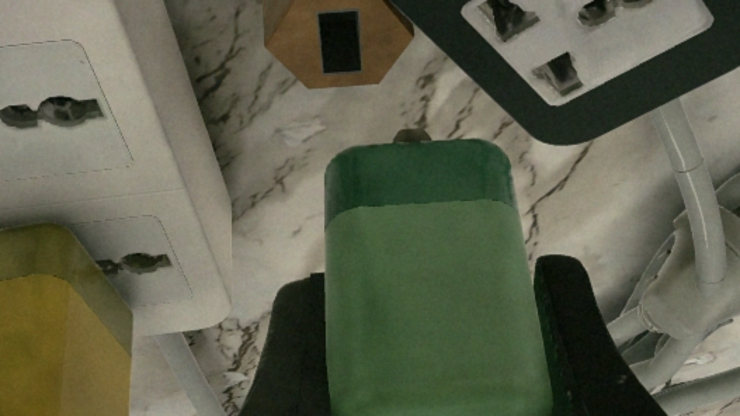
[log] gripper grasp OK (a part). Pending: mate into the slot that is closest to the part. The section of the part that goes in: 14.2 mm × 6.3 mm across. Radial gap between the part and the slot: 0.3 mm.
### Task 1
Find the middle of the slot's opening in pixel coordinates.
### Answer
[340, 43]
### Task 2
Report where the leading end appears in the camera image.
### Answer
[412, 160]
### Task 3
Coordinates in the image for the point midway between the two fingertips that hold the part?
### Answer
[429, 349]
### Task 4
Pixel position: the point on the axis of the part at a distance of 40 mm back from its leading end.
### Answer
[430, 358]
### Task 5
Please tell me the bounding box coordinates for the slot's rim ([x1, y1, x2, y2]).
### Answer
[317, 10, 361, 73]
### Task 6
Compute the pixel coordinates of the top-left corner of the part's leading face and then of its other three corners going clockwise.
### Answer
[394, 128], [427, 126], [428, 189], [397, 191]
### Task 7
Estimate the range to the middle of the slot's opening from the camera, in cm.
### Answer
19.3 cm
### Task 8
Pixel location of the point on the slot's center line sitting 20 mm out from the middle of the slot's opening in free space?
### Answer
[348, 128]
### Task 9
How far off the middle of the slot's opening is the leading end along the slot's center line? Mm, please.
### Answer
28.1 mm
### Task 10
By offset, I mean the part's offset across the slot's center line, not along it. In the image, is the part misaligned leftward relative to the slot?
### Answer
No
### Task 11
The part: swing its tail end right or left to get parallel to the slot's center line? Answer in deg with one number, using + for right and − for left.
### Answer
2
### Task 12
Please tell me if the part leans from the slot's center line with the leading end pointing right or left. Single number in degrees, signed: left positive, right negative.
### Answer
-2
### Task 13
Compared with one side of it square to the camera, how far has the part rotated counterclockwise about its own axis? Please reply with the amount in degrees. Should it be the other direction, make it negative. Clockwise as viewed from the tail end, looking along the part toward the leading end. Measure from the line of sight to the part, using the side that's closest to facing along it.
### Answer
-2
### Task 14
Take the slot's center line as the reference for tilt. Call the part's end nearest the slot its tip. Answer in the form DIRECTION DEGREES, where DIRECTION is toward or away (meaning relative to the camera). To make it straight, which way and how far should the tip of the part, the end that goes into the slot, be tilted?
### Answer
toward 8
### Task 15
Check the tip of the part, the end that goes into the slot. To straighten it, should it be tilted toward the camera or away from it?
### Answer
Toward the camera
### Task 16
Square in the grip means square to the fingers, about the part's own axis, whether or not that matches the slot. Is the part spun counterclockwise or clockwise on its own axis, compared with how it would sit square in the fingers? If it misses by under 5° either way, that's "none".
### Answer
none
